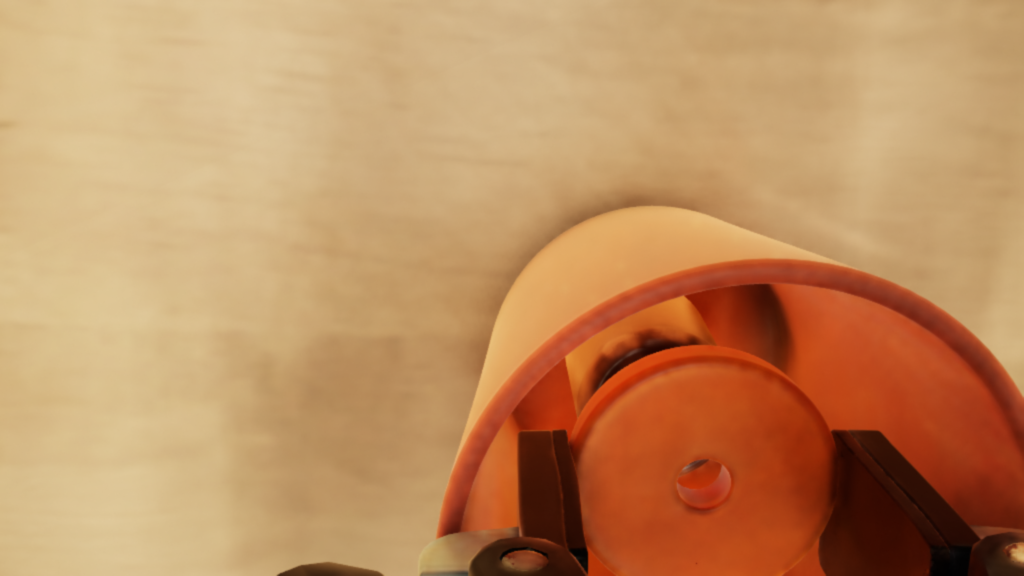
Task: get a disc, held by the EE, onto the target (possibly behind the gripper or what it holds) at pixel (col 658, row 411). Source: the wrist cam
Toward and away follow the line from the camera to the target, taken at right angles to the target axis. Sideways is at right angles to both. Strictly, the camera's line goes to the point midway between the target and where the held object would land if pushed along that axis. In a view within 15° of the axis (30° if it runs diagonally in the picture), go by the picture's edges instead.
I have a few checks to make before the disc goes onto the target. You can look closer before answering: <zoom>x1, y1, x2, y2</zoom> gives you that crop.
<zoom>460, 126, 910, 576</zoom>
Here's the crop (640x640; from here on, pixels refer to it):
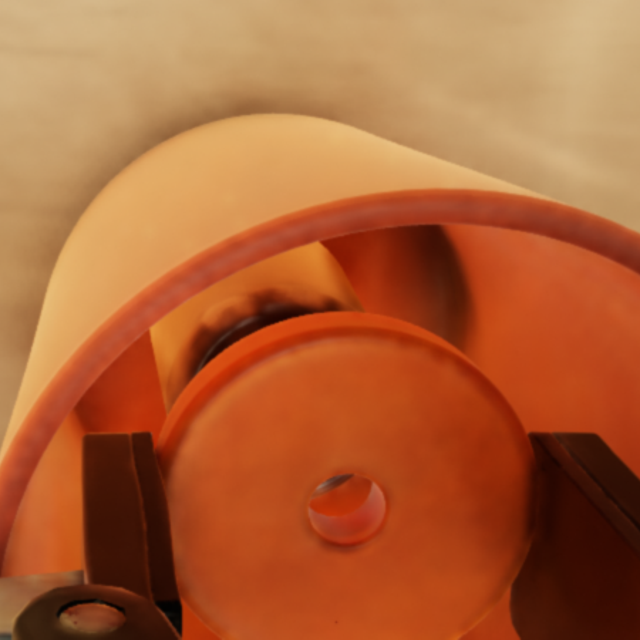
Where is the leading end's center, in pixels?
(334, 480)
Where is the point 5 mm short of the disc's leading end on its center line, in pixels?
(343, 500)
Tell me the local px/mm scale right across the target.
8.5
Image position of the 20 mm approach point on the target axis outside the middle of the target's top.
(311, 476)
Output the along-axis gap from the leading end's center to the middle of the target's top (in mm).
27.3 mm
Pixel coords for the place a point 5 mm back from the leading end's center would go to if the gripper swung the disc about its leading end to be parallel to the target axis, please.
(343, 501)
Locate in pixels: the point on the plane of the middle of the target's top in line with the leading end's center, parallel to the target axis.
(291, 382)
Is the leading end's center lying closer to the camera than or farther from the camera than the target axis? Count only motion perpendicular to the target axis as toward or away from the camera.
closer
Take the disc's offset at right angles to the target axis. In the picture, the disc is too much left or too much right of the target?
Too much right
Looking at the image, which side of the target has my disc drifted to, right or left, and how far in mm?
Right, 2.0 mm
